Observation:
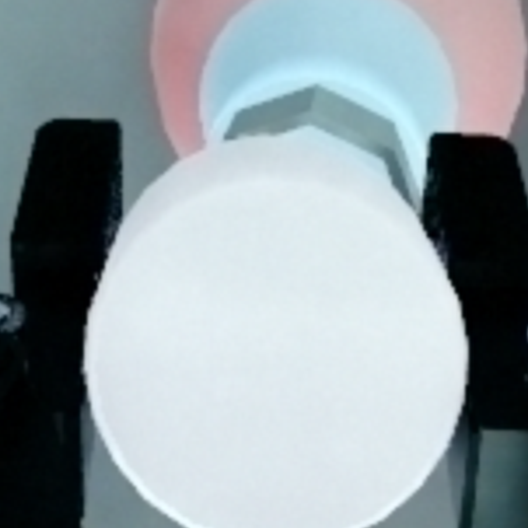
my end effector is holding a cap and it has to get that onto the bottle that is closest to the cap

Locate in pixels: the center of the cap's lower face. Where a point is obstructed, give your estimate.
(271, 304)
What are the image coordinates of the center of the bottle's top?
(304, 228)
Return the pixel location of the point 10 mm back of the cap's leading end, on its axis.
(273, 338)
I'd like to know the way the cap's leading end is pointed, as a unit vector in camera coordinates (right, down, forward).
[0.03, 0.01, 1.00]
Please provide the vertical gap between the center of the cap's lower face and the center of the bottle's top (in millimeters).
23.6
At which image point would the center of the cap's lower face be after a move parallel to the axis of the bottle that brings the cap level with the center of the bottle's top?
(289, 223)
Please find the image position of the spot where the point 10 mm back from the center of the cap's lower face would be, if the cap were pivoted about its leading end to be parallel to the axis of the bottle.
(262, 348)
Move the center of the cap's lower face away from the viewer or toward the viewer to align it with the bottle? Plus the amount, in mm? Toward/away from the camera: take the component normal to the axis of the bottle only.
0.2 mm away
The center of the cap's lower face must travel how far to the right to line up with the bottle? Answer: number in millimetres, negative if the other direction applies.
1.6
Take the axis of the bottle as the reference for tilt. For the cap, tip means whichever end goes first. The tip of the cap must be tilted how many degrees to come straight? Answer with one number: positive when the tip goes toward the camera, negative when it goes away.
+6°
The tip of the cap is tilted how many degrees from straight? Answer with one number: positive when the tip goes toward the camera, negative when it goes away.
-6°
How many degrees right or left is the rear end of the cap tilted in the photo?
4° right.
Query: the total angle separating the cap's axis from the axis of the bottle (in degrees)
7
